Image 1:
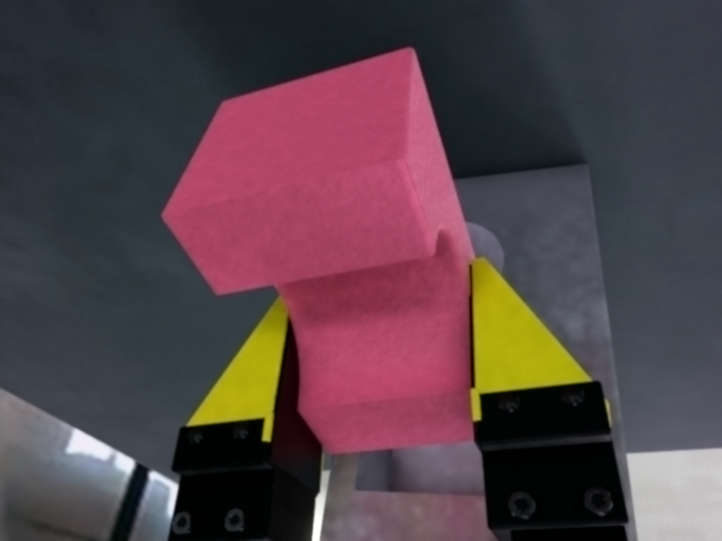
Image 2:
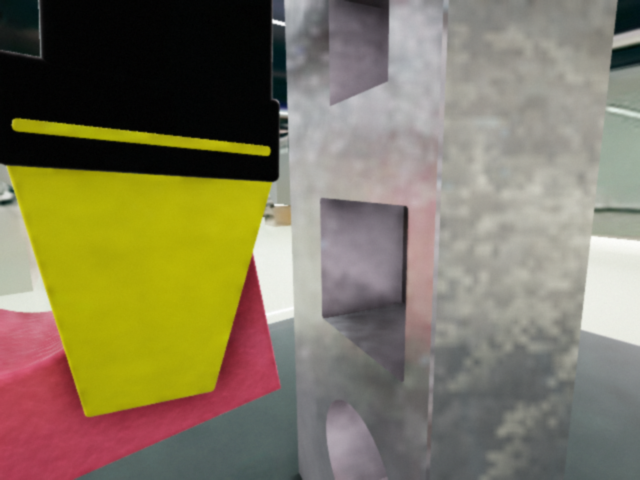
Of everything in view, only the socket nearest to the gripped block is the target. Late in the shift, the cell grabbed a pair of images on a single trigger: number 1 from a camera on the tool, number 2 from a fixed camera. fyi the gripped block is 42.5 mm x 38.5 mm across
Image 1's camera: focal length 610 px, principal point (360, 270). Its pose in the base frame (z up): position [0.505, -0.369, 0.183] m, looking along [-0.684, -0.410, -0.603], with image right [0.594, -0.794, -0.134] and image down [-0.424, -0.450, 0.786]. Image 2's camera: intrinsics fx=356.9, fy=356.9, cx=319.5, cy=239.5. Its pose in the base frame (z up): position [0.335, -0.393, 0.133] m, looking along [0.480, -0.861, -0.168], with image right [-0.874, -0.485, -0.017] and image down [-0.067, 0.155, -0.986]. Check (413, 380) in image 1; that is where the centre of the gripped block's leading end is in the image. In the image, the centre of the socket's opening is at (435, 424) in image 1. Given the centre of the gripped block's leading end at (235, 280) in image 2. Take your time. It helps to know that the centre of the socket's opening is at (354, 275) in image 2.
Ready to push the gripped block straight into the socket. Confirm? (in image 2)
No. Tilt the gripped block's back end 8.2° up in the image, pivoting on its leading end. Roll it 4.5° clockwise, as seen from its back end. Move the gripped block 2.9 mm down in the image. Then push it straight in.
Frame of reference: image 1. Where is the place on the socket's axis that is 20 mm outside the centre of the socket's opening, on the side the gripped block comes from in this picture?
(421, 393)
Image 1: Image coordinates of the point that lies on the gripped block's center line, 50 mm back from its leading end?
(346, 236)
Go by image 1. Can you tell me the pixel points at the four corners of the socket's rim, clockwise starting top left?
(371, 365), (511, 362), (513, 496), (354, 490)
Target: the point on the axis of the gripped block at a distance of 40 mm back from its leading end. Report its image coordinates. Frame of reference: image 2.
(34, 336)
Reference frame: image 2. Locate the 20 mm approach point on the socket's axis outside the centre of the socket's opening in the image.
(287, 284)
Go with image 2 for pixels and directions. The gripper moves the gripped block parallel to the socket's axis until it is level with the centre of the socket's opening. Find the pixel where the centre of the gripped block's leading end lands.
(353, 264)
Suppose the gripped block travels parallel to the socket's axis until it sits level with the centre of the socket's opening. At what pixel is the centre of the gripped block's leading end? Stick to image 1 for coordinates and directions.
(437, 433)
